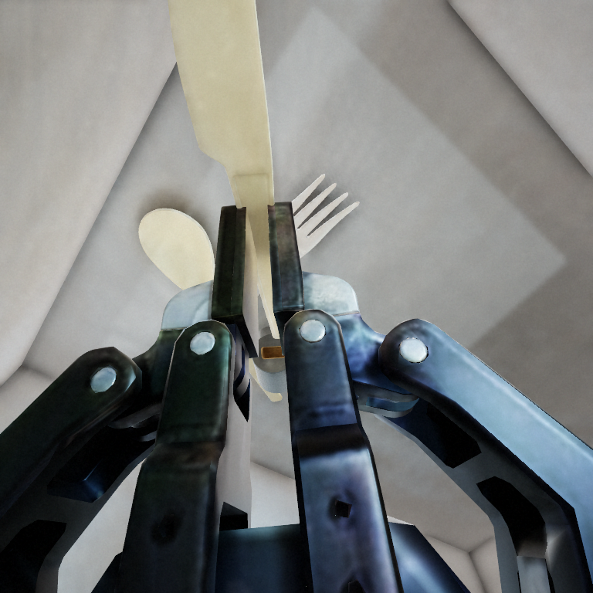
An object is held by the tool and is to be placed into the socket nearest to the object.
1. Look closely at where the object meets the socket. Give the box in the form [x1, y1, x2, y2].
[230, 310, 330, 410]
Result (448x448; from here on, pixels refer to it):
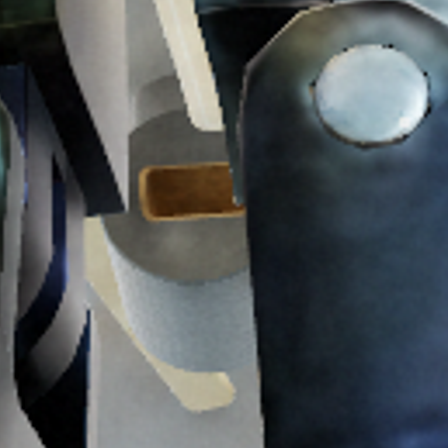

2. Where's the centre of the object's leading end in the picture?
x=226, y=120

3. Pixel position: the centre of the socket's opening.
x=195, y=190

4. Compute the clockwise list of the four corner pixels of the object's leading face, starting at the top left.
x=191, y=112, x=260, y=106, x=262, y=127, x=192, y=133

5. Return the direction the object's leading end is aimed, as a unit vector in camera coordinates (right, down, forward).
[0.05, 0.57, 0.82]

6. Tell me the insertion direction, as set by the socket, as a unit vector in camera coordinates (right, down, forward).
[0.01, 0.58, 0.81]

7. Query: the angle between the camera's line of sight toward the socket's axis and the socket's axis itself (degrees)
27.0°

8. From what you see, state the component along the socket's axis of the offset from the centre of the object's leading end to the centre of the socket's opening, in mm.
14.4 mm

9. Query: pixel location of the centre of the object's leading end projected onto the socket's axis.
x=186, y=125

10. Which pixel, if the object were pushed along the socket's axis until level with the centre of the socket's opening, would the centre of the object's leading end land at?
x=233, y=185

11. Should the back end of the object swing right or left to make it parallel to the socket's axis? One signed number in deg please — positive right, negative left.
2.0

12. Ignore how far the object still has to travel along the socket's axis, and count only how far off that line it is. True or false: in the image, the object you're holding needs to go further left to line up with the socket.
True

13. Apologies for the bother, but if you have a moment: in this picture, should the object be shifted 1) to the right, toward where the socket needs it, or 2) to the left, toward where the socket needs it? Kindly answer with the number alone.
2

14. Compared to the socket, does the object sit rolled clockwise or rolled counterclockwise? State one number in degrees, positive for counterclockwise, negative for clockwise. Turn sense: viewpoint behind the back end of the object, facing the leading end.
0.1
